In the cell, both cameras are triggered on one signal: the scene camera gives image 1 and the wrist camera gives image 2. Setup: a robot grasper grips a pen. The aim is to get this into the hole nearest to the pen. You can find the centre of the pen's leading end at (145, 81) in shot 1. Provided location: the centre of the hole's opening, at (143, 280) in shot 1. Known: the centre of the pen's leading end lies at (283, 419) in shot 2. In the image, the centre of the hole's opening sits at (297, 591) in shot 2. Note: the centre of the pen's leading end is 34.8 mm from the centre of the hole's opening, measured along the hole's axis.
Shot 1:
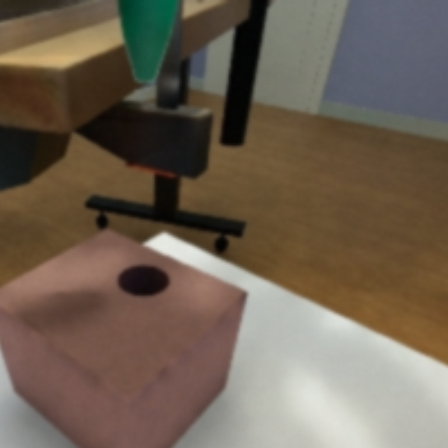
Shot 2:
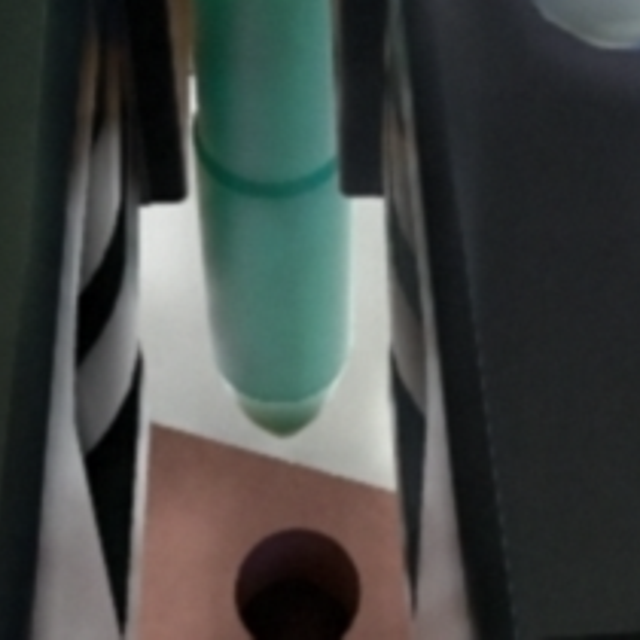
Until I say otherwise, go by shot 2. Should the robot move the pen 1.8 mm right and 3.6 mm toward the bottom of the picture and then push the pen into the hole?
No. Tilt the pen's tail end 7° toward the bottom of the picture, pivoting on its bottom. Then make that move, and push it straight in.
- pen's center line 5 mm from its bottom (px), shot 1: (146, 42)
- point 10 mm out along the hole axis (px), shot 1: (144, 237)
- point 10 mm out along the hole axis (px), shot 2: (300, 560)
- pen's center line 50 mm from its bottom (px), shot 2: (269, 55)
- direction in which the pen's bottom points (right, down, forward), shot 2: [-0.02, 0.62, 0.78]
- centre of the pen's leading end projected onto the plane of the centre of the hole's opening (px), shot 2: (277, 548)
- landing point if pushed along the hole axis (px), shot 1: (142, 268)
